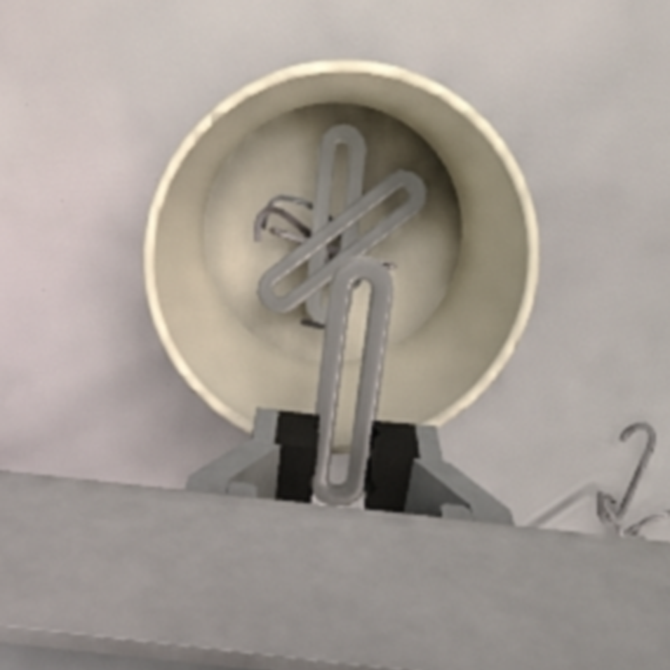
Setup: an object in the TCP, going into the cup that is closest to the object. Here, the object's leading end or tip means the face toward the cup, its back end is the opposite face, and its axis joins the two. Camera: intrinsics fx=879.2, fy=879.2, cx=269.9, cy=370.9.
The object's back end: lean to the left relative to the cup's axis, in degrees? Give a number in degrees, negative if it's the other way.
+0.6
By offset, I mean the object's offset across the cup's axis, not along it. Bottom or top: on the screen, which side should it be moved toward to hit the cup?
top
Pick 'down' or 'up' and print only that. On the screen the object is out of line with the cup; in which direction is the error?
down
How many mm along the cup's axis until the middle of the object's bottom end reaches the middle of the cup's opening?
Can't tell exactly when looking along the axis: probably 2 to 25 mm. A look from the side would help.
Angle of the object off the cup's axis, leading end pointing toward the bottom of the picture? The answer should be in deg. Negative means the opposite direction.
-1.3
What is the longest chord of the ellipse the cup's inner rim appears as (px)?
377
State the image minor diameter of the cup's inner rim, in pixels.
370
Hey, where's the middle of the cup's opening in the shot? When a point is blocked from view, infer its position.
[338, 269]
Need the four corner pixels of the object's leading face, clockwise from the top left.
[332, 253], [396, 260], [363, 503], [305, 496]
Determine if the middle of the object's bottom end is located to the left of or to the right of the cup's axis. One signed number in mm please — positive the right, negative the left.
+2.3
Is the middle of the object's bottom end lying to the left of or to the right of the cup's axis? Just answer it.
right
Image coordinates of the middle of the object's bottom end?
[348, 383]
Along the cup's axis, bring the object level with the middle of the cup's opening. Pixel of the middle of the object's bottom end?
[346, 365]
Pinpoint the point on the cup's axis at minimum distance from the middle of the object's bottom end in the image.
[341, 280]
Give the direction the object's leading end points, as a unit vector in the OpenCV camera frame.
[0.05, -0.29, 0.96]
